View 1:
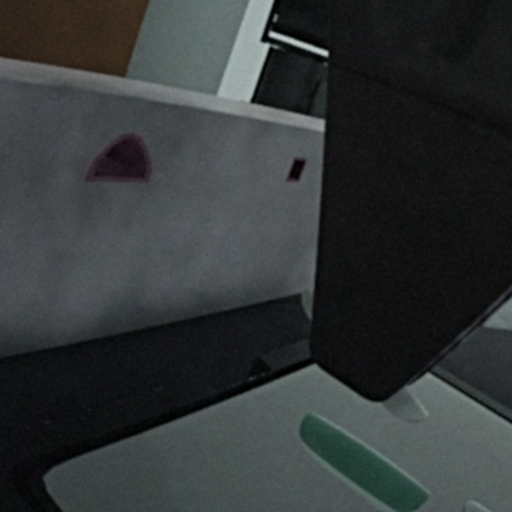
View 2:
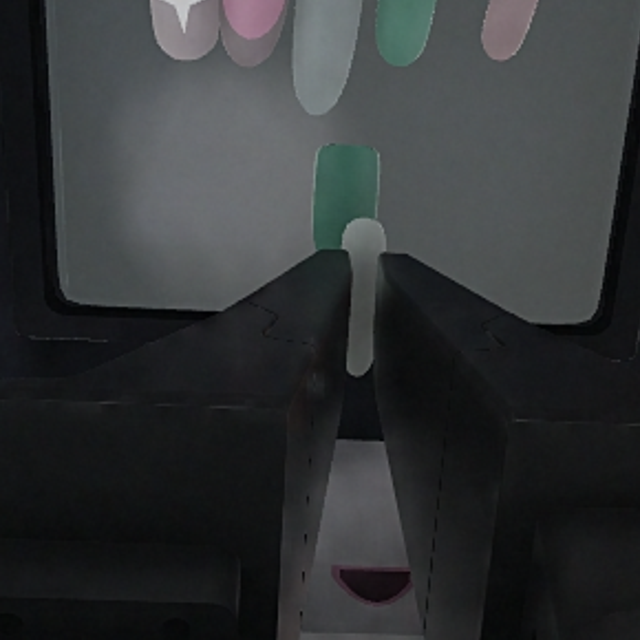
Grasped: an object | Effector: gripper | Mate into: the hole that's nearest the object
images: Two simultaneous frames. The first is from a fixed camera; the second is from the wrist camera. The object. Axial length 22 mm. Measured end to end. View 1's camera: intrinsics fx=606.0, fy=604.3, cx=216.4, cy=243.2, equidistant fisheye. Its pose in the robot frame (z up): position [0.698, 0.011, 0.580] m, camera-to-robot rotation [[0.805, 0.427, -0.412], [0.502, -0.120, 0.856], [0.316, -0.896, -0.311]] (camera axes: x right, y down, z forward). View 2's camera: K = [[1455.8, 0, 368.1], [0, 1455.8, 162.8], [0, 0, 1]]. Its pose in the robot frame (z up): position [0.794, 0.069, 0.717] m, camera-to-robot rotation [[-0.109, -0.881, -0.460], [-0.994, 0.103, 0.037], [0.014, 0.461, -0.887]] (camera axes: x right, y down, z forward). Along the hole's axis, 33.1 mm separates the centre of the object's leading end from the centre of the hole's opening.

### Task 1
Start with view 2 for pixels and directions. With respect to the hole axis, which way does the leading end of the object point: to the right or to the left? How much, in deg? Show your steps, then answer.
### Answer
Leading end at (356, 375)
20 mm back along its center line: (364, 232)
If it were straight, that would be at (365, 248)
The difference has a component of 2.1 px to the left
At about 7.62 px/mm, that's 2.1 / 7.62 = 0.3 mm
Its rear end leans asin(0.3 / 20) = 1° that way, so its leading end points to the right
Final answer: 1° right
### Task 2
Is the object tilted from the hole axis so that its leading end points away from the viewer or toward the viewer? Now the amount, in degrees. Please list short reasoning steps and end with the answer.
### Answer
If it were straight, the object would be seen about 54° from end-on
It's seen about 70° from end-on
Its rear end leans 70 - 54 = 16° away from the viewer, so its leading end points toward the viewer
Final answer: 16° toward
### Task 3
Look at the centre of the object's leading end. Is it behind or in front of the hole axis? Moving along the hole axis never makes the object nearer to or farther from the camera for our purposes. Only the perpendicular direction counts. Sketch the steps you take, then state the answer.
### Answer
View 2: leading end at (356, 375), hole at (375, 586)
View 1: leading end at (304, 290), hole at (125, 157)
Let g be the gap along the axis, d the offset away from view 2's camera, and s the offset to the right in view 2
s ≈ -4.8 mm
In view 2 it looks 27.2 mm out along the axis: 0.73 g + 0.69 d + 0.01 s = 27.2
In view 1 it looks 3.3 mm across the axis (down is positive): 0.97 d + 0.26 s = 3.3
Solving: g = 32.9 mm, d = 4.7 mm
Final answer: Behind
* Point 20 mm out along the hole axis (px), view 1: (221, 212)
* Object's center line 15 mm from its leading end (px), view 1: (385, 377)
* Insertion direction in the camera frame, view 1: [-0.71, -0.44, 0.55]
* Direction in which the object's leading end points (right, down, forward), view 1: [-0.60, -0.67, 0.45]
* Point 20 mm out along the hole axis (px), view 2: (384, 476)
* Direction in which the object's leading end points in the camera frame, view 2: [-0.05, 0.98, 0.20]
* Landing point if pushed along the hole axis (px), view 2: (344, 560)
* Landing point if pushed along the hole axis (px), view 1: (137, 188)
